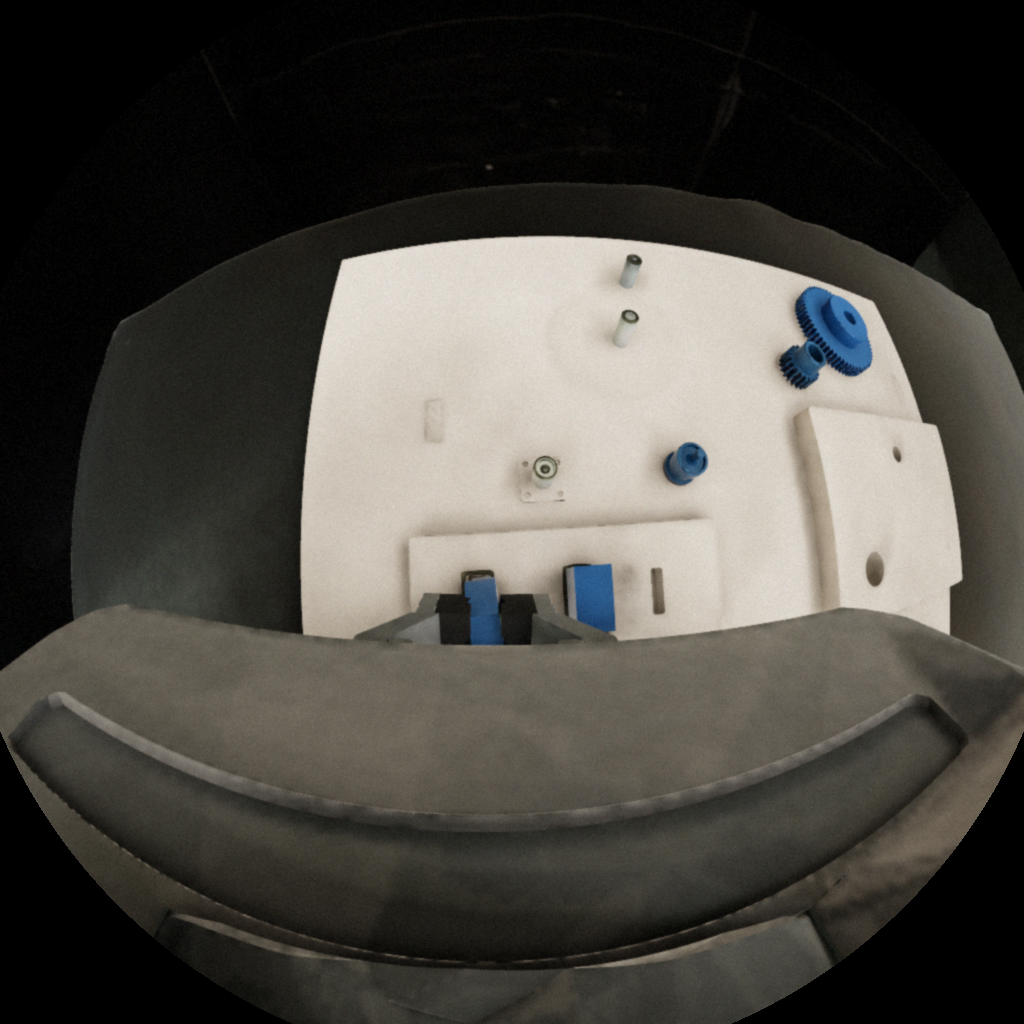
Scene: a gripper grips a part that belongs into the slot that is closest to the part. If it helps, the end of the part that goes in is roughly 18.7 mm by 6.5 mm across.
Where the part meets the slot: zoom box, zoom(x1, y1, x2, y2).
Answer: zoom(410, 530, 540, 660)
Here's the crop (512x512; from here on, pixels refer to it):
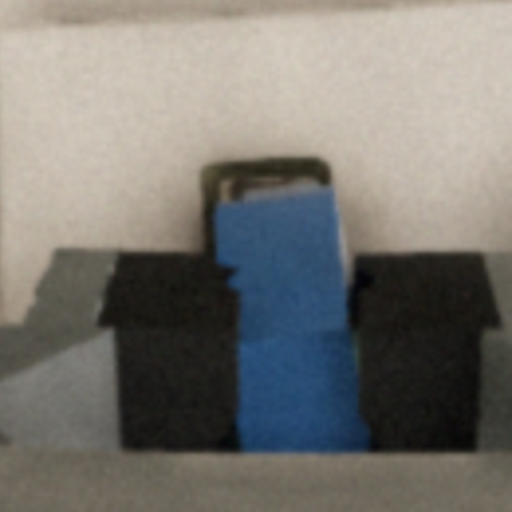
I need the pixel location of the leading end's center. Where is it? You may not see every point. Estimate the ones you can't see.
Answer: (299, 288)
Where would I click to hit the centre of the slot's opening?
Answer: (271, 292)
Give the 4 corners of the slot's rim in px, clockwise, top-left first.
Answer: (216, 179), (313, 175), (326, 404), (229, 408)
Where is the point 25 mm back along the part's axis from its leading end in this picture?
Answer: (297, 394)
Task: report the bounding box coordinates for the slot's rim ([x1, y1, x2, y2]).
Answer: [216, 175, 326, 408]
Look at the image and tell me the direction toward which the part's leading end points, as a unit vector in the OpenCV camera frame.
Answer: [-0.06, -0.07, 1.00]
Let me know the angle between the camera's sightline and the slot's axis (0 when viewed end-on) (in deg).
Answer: 6°
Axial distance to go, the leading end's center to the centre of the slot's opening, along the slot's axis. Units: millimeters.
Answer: Can't tell exactly when looking along the axis: probably 0 to 8 mm. A look from the side would settle it.
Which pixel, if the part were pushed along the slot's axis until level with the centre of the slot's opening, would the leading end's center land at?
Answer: (302, 286)
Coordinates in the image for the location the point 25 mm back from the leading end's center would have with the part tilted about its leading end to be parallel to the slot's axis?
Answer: (272, 308)
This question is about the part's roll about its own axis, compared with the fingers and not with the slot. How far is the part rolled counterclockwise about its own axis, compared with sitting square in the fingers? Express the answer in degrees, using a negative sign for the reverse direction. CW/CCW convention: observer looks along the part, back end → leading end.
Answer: 10
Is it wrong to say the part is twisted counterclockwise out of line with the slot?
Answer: No
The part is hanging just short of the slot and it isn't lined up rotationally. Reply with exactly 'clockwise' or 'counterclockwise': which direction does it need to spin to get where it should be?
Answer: clockwise
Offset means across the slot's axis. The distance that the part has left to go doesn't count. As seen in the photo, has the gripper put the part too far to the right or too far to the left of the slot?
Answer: It has put it too far to the right.
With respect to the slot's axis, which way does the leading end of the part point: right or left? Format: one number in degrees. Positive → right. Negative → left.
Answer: -4
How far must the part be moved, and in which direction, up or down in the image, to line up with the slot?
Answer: 1 mm down
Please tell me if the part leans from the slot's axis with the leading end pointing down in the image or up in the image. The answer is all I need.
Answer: Up
